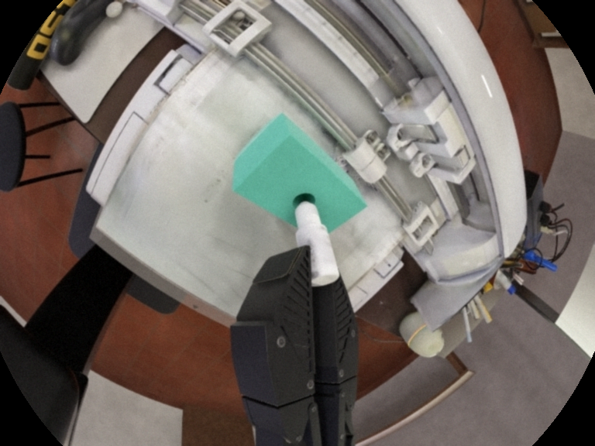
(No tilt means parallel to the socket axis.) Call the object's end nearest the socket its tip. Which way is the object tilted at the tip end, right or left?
Right

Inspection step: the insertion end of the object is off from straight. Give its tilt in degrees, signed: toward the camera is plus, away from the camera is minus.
7.4°

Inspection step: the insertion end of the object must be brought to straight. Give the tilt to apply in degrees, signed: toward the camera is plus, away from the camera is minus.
-7.4°
